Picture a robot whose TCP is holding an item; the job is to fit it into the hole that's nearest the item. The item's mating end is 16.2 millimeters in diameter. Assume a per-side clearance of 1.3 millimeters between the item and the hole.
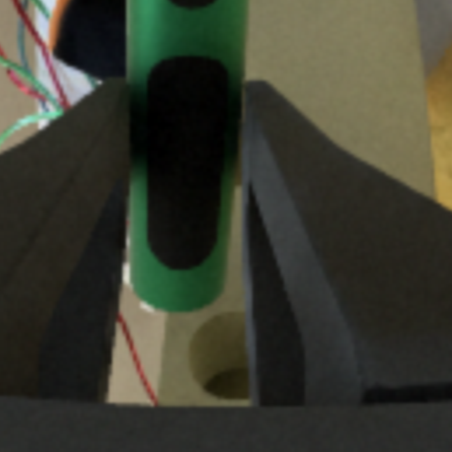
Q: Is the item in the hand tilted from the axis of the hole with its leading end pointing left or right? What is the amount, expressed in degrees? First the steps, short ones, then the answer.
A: Leading end at (178, 278)
50 mm back along its center line: (187, 23)
If it were straight, that would be at (144, 91)
The difference has a component of 50.7 px right
At about 7.96 px/mm, that's 50.7 / 7.96 = 6.4 mm
Its rear end leans asin(6.4 / 50) = 7° that way, so its leading end points left
Answer: 7° left

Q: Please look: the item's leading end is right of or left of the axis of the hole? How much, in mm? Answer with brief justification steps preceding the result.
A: Leading end at (178, 278), hole at (236, 354)
Gap along the axis ≈ 29.7 mm
Pushed straight in, it lands at (190, 346)
Its miss has a component of 44.5 px left
Scale that way ≈ 5.25 px/mm
Offset = 44.5 / 5.25 = 8.5 mm
Answer: 8.5 mm left

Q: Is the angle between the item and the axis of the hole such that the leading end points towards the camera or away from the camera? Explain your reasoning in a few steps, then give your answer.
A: If it were straight, the item would be seen about 27° from end-on
It's seen about 41° from end-on
Its rear end leans 41 - 27 = 14° away from the camera, so its leading end points towards the camera
Answer: Towards

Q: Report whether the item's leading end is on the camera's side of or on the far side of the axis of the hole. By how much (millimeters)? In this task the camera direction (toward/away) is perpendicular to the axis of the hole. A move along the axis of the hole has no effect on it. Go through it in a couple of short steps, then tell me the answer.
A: Leading end at (178, 278), hole at (236, 354)
Gap along the axis ≈ 29.7 mm
Pushed straight in, it lands at (190, 346)
Its miss has a component of 13.8 px away from the camera
Scale that way ≈ 4.73 px/mm
Offset = 13.8 / 4.73 = 2.9 mm
Answer: 2.9 mm to the far side

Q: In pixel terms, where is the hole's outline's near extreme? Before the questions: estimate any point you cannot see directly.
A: (242, 400)
